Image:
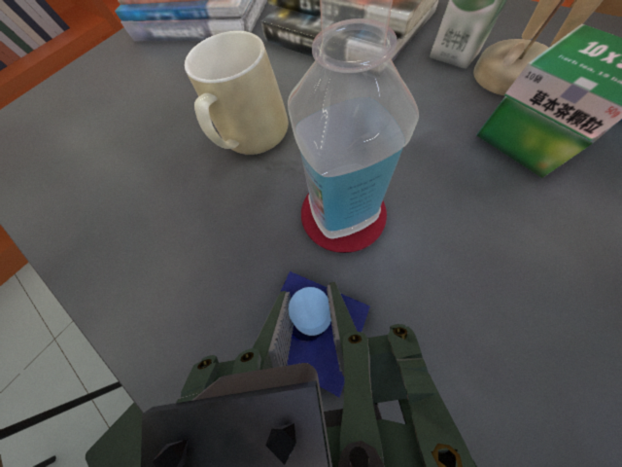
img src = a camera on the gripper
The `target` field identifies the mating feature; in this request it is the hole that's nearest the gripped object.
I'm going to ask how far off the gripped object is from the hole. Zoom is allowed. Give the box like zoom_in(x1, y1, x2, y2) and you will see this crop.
zoom_in(250, 260, 360, 370)
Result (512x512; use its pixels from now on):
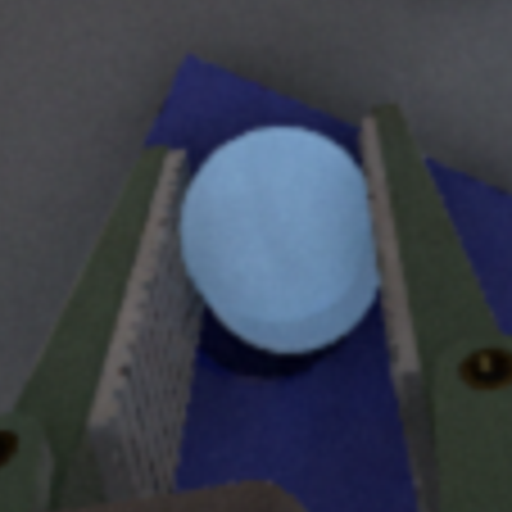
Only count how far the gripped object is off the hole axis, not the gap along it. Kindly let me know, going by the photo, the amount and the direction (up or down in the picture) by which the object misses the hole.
Up, 2 mm
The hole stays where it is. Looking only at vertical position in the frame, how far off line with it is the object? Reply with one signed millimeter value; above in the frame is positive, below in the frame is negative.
+2 mm
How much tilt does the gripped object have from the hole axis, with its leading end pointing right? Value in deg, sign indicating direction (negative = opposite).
2.4
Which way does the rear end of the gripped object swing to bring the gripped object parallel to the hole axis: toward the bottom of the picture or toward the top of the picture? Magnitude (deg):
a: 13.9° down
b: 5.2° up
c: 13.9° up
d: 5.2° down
a
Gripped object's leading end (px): x=292, y=252
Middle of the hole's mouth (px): x=259, y=268
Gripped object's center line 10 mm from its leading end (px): x=283, y=235
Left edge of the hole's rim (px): x=156, y=268
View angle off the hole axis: 7.6°
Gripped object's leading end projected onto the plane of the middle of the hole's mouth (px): x=295, y=253
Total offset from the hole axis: 7 mm
